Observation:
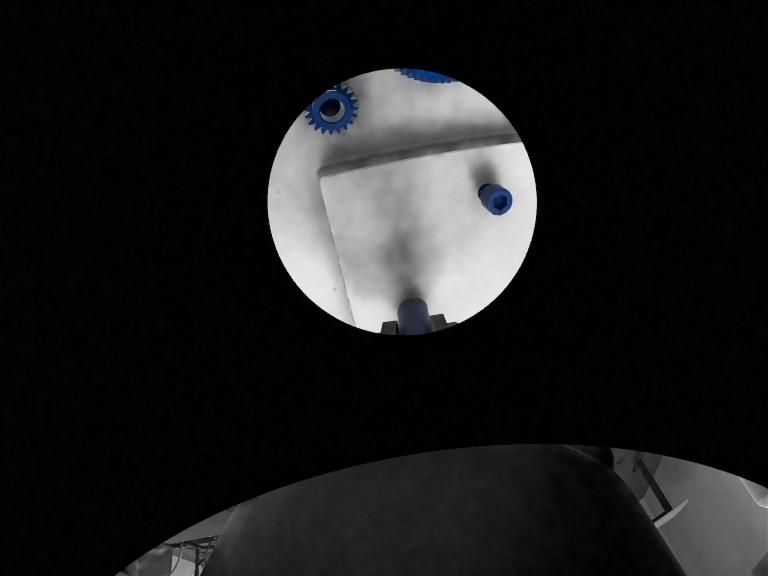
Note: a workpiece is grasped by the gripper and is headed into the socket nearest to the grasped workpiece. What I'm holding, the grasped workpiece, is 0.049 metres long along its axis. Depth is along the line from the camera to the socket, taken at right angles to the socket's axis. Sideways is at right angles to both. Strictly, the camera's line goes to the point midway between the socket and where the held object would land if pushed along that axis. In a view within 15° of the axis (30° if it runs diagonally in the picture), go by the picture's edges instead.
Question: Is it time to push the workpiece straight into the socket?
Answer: Not yet. Swing the workpiece's tail end 8 deg to the right and 10 deg further from the camera, pivoting on its leading end. Shift the workpiece 2 mm further from the camera. Then push it straight in.
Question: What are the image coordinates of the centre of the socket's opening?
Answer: [412, 311]
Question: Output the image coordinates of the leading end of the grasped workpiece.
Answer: [412, 311]
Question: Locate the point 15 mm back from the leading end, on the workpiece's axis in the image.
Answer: [414, 326]
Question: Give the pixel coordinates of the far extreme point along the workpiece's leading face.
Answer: [417, 323]
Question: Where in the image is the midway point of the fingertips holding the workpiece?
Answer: [416, 342]
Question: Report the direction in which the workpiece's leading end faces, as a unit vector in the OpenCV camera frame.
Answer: [0.01, -0.45, 0.89]
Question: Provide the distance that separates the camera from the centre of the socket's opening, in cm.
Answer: 19.8 cm
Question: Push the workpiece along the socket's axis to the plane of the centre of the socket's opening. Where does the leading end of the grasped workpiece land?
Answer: [411, 308]
